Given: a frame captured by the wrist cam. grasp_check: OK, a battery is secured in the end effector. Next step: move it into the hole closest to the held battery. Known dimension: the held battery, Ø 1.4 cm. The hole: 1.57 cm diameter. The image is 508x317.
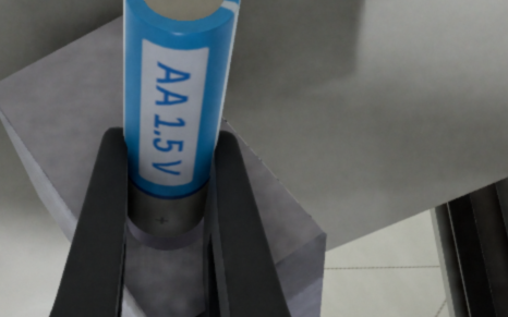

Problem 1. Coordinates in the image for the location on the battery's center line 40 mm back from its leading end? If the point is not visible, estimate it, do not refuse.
[178, 46]
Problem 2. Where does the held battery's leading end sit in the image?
[165, 206]
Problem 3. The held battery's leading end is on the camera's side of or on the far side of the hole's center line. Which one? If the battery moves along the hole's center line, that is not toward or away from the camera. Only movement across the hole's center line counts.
Camera's side
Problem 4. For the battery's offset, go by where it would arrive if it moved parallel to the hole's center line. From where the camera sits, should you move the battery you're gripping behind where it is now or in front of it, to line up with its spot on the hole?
Behind
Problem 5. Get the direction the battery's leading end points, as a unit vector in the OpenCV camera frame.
[-0.11, 0.53, 0.84]
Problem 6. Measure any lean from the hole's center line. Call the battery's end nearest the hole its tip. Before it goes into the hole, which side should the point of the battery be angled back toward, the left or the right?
It should be angled back toward the right.
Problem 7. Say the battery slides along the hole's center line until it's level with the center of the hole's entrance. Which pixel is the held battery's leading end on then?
[168, 220]
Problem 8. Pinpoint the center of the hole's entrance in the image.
[170, 211]
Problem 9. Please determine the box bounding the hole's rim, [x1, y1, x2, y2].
[126, 174, 214, 250]
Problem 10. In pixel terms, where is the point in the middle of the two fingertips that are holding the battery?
[169, 141]
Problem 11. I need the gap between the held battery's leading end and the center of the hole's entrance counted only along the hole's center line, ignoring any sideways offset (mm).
5 mm
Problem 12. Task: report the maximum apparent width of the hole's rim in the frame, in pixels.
89 px
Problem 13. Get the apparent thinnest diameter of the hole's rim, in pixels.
75 px
